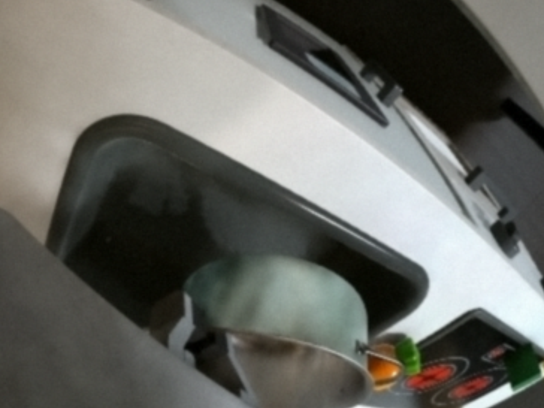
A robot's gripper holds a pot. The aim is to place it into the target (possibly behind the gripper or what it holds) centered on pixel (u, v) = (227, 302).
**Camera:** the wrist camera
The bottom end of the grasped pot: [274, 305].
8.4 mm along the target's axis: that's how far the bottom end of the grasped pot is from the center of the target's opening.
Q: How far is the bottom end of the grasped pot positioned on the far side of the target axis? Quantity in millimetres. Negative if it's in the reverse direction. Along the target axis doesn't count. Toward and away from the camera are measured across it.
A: -11.4
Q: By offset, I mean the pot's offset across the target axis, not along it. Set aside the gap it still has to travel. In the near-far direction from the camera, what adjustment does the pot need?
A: Move it farther from the camera.
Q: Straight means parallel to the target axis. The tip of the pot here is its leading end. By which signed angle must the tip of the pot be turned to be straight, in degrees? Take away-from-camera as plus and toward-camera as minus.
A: +2°
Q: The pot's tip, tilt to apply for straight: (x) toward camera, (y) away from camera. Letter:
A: y
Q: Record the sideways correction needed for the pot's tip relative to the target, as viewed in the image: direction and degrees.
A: Left, 9°
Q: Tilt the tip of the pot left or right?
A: Left
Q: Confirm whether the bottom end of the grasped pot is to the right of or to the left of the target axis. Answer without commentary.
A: Right
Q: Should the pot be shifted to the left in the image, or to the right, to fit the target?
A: It should be shifted to the left.
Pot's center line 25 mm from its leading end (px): [266, 341]
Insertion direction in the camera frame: [0.13, -0.60, 0.79]
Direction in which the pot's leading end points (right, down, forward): [0.28, -0.63, 0.73]
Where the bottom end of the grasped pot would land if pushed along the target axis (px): [274, 294]
